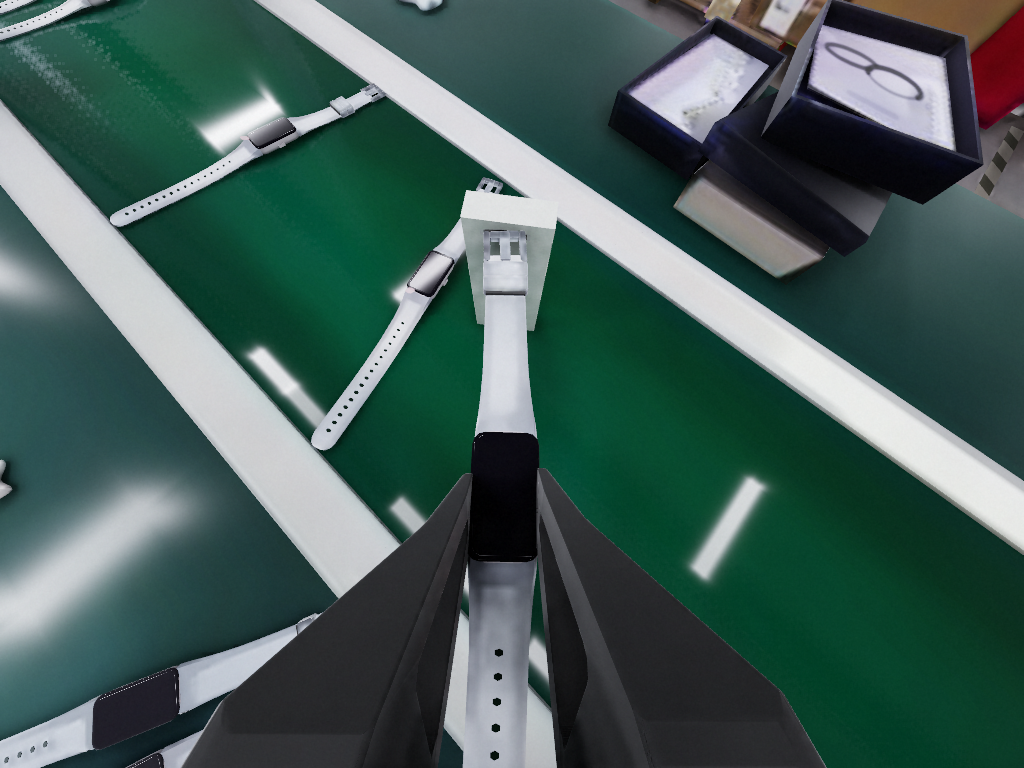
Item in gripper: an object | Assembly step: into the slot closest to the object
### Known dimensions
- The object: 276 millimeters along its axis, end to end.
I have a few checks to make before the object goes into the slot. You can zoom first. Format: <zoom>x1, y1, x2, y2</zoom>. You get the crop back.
<zoom>400, 180, 570, 350</zoom>
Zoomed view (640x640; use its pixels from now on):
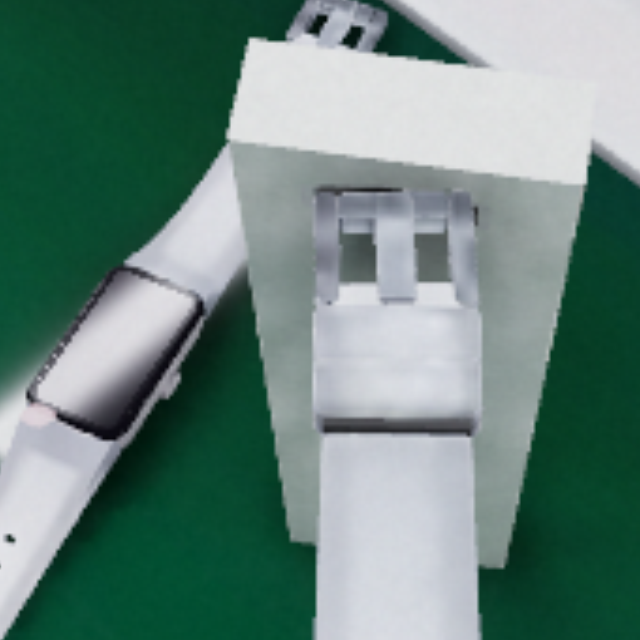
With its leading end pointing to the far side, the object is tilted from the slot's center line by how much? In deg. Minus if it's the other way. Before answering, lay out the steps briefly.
If it were straight, the object would be seen about 47° from end-on
It's seen about 45° from end-on
Its rear end leans 47 - 45 = 2° to the near side, so its leading end points to the far side
So: 2
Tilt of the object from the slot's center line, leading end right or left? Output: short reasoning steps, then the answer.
Leading end at (394, 193)
50 mm back along its center line: (389, 534)
If it were straight, that would be at (336, 533)
The difference has a component of 52.6 px right
At about 8.62 px/mm, that's 52.6 / 8.62 = 6.1 mm
Its rear end leans asin(6.1 / 50) = 7° that way, so its leading end points left
So: left
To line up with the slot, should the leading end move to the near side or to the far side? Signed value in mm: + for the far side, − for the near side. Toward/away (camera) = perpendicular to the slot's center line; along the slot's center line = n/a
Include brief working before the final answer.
Leading end at (394, 193), slot at (395, 202)
Gap along the axis ≈ 1.9 mm
Pushed straight in, it lands at (396, 181)
Its miss has a component of 20.7 px to the near side
Scale that way ≈ 5.81 px/mm
Offset = 20.7 / 5.81 = 3.6 mm
So: 3.6
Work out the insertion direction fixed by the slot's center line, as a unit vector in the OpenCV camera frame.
[0.13, -0.94, 0.30]
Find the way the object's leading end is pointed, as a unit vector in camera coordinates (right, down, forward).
[0.00, -0.95, 0.32]
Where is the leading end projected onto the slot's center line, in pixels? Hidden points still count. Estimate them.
(393, 213)
